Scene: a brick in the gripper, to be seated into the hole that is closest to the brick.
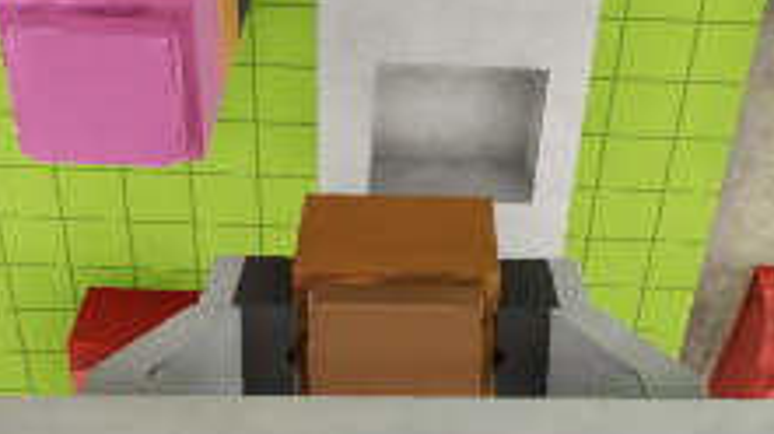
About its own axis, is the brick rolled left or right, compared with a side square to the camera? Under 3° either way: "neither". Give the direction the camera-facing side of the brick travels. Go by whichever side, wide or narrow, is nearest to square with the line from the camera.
neither
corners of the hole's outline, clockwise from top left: [371, 61], [549, 68], [532, 204], [367, 198]
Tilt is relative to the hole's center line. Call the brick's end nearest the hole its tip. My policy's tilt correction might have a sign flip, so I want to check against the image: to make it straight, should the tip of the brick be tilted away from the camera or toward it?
The tip should be tilted toward the camera.
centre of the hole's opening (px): [455, 136]
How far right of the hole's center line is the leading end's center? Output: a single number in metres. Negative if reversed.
-0.011
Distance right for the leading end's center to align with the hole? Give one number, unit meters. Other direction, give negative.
0.011
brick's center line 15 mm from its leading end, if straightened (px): [395, 337]
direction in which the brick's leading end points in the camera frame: [0.01, -0.41, 0.91]
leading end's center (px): [397, 268]
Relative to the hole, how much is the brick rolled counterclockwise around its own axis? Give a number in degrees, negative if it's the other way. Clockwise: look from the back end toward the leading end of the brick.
1
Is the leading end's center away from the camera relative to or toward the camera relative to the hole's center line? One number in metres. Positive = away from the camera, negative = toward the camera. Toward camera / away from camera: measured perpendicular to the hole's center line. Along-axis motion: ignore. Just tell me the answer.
0.006
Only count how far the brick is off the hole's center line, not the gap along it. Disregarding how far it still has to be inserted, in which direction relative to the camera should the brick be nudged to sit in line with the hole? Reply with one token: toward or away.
toward
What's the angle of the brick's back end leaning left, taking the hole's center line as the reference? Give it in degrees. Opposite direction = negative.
0
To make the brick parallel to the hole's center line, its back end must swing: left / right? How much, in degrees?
0°
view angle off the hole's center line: 38°
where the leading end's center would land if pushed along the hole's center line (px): [400, 160]
